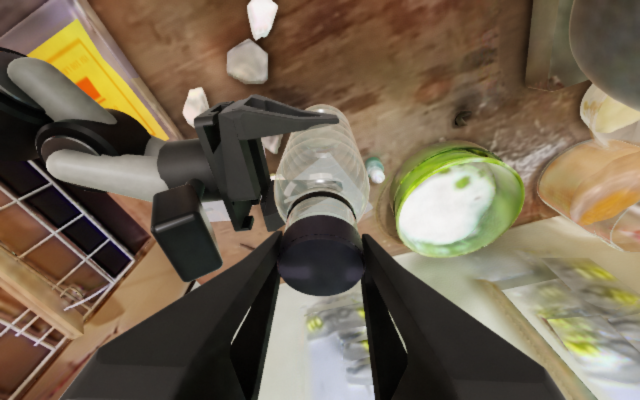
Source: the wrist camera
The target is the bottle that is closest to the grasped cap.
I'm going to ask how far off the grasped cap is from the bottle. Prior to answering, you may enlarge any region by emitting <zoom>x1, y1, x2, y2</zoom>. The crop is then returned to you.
<zoom>250, 150, 400, 300</zoom>
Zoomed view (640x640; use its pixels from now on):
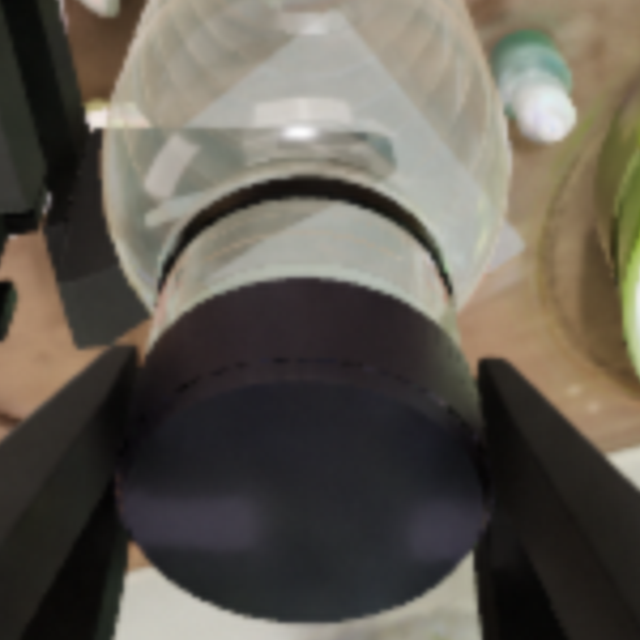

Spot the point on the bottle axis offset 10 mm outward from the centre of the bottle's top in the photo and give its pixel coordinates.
[303, 451]

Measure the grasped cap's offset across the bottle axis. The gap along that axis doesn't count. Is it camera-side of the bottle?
Yes.

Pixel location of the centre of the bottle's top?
[304, 389]

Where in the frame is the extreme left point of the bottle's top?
[148, 387]

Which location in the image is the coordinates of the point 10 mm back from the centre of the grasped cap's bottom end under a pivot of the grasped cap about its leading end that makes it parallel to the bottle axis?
[304, 483]

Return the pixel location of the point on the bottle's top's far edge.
[303, 496]

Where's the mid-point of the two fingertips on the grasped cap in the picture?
[306, 391]

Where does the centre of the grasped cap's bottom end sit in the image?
[305, 415]

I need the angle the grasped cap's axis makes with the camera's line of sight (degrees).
44

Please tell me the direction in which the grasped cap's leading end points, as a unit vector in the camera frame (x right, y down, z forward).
[0.02, -0.54, 0.84]

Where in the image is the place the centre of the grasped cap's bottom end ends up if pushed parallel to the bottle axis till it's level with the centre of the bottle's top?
[305, 377]

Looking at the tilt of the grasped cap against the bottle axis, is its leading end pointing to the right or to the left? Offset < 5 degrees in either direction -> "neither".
neither

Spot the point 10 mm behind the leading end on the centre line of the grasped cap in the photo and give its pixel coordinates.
[303, 483]

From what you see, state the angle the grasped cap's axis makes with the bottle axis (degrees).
1
